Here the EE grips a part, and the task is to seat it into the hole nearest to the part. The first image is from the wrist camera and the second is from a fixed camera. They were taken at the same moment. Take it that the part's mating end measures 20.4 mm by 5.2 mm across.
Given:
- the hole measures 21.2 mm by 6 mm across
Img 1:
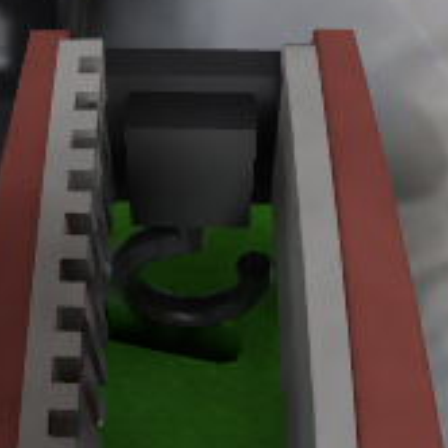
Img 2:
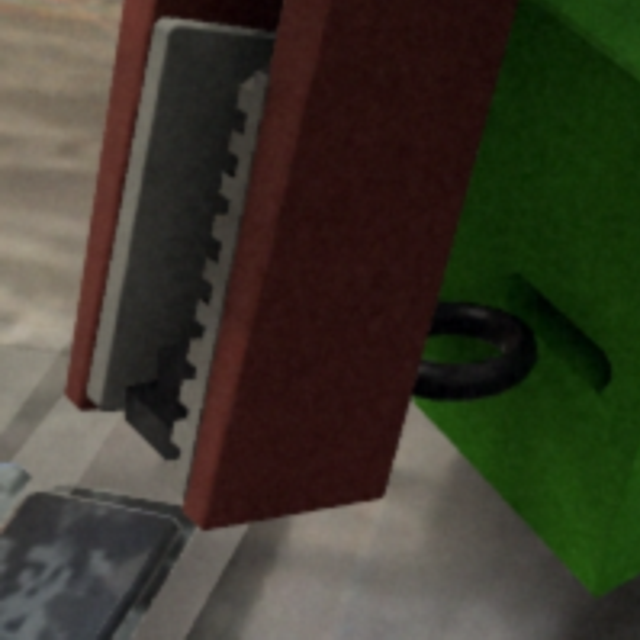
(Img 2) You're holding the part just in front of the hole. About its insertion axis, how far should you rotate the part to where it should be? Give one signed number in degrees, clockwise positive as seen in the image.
+13°
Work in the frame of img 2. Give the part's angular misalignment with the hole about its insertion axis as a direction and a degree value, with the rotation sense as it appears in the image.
anticlockwise 13 deg
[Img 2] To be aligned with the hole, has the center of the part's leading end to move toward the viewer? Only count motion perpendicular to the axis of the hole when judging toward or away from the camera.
Yes
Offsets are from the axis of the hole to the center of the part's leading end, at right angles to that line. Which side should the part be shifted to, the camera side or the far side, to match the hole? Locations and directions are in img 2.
The camera side, 2.7 mm.
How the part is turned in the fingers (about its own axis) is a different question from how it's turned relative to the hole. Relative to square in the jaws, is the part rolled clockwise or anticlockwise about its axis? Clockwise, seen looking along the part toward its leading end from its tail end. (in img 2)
Clockwise
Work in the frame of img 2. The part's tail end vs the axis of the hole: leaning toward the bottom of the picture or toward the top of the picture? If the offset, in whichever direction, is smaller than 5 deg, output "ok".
ok
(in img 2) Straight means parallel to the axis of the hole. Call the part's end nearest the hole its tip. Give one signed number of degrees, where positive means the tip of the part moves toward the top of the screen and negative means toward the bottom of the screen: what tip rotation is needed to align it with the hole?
2
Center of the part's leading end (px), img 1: (189, 321)
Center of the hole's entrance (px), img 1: (166, 333)
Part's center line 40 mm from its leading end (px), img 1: (191, 94)
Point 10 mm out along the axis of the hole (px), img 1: (163, 289)
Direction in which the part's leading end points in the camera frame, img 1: [0.03, 0.77, 0.64]
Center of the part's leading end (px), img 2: (523, 328)
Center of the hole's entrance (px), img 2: (556, 331)
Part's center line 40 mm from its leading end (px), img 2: (196, 423)
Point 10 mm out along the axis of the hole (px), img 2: (489, 355)
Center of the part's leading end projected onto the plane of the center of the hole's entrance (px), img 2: (540, 322)
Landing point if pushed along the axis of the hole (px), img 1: (190, 332)
